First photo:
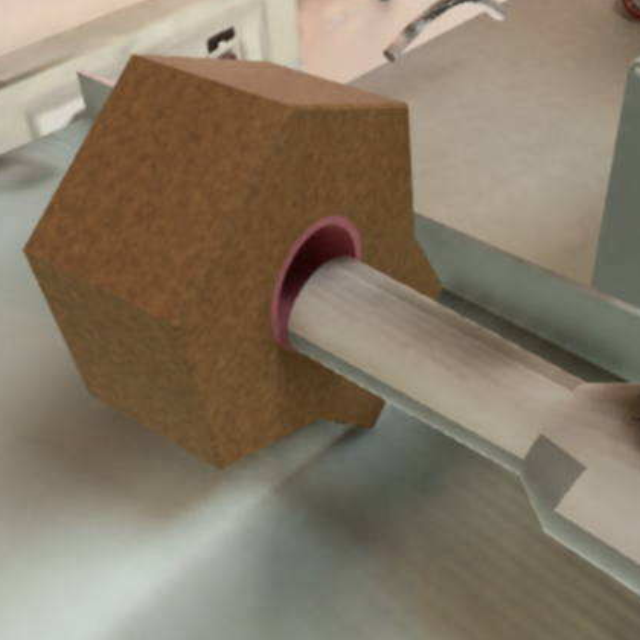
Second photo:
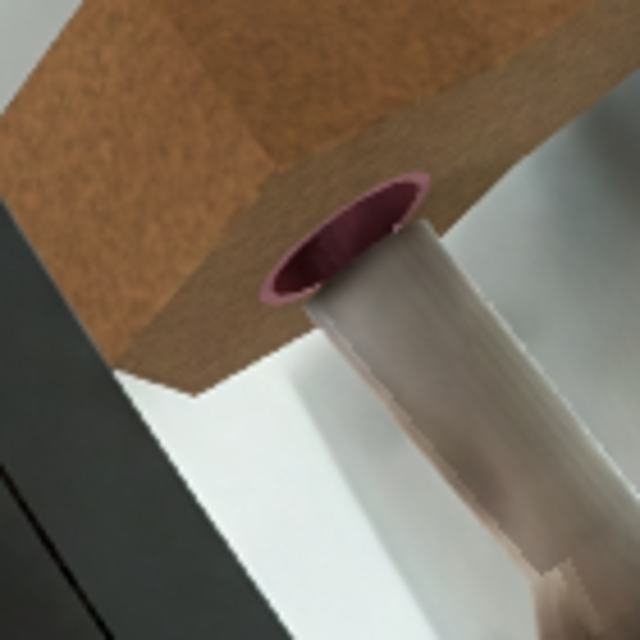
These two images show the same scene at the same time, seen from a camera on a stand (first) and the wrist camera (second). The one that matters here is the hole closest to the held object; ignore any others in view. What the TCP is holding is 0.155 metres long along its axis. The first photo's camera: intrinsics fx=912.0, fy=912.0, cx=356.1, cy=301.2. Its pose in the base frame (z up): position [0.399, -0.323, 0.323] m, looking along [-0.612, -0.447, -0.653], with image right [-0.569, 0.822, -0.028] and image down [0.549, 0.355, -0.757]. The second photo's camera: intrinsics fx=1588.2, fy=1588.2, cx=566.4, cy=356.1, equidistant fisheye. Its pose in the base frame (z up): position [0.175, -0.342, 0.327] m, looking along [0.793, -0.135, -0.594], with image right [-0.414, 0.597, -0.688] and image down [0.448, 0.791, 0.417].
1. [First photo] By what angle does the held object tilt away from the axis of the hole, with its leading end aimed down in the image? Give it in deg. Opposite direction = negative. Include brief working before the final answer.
Leading end at [324, 302]
30 mm back along its center line: [493, 400]
If it were straight, that would be at [503, 382]
The difference has a component of 20.6 px down in the image
At about 7.44 px/mm, that's 20.6 / 7.44 = 2.8 mm
Its back end leans asin(2.8 / 30) = 5° that way, so its leading end points up in the image
=> -5
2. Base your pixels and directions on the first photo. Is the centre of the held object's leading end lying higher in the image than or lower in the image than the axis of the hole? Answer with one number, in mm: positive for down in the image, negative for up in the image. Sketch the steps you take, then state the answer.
Leading end at [324, 302], hole at [318, 283]
Gap along the axis ≈ 2.5 mm
Pushed straight in, it lands at [311, 297]
Its miss has a component of 16.0 px down in the image
Scale that way ≈ 6.63 px/mm
Offset = 16.0 / 6.63 = 2.4 mm
=> 2.4
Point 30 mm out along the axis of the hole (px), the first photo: [495, 359]
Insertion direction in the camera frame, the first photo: [-0.82, -0.35, 0.45]
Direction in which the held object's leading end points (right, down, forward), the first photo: [-0.77, -0.43, 0.46]
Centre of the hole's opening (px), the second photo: [346, 239]
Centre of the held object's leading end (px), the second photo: [362, 261]
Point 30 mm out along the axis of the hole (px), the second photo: [507, 458]
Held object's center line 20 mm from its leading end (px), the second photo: [468, 406]
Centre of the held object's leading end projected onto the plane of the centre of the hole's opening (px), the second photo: [349, 244]
